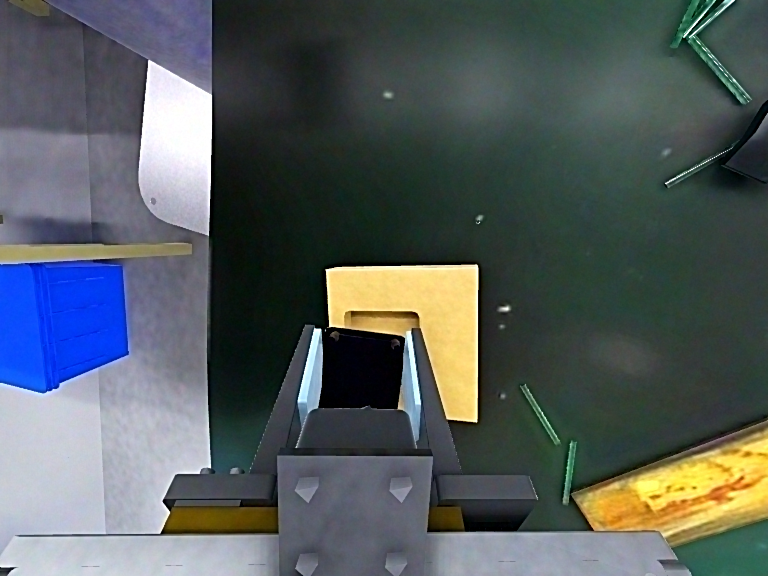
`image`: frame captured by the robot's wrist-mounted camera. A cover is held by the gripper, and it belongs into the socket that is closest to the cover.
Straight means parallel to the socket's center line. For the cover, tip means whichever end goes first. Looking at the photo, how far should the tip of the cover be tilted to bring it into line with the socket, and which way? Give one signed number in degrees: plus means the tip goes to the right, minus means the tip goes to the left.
16°
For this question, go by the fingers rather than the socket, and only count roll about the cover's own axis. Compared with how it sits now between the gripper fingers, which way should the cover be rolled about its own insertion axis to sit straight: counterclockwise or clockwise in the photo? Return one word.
counterclockwise
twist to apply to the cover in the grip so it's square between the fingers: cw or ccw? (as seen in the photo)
ccw
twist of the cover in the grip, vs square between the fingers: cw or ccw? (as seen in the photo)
cw
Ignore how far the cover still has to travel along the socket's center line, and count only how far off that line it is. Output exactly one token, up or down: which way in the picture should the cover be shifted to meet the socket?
up
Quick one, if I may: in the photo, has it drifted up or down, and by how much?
Down, 3 mm
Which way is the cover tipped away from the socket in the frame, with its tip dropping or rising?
dropping
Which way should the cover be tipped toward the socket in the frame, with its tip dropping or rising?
rising
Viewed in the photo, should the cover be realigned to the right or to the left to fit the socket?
Right
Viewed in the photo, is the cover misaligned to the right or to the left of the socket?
Left
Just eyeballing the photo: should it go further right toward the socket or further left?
It should go further right.
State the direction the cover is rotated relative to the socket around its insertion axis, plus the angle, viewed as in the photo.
clockwise, 9°
